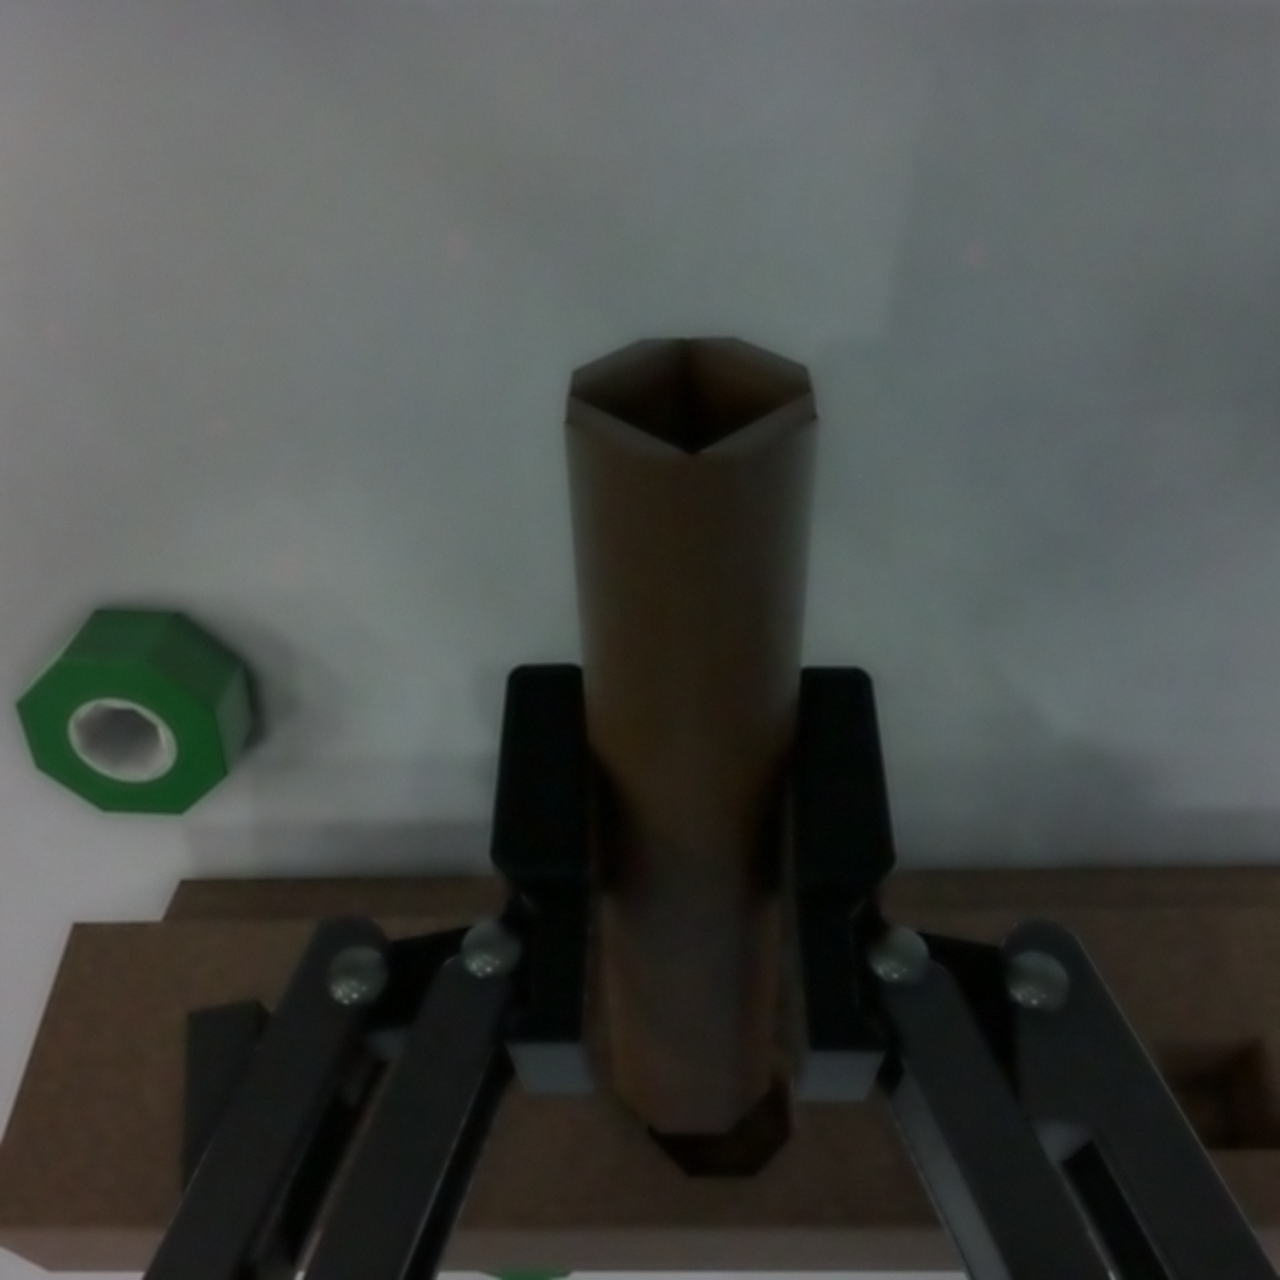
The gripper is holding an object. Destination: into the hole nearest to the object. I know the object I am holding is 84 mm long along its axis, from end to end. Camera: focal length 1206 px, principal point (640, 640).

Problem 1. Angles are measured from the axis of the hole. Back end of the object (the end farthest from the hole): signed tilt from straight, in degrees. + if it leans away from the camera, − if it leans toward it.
12°

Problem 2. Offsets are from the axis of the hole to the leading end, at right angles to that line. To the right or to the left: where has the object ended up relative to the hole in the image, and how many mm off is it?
To the left, 3 mm

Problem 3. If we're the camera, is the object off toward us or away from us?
away from us

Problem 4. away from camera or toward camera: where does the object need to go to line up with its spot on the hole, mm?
toward camera, 2 mm

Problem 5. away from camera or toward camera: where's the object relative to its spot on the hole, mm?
away from camera, 2 mm
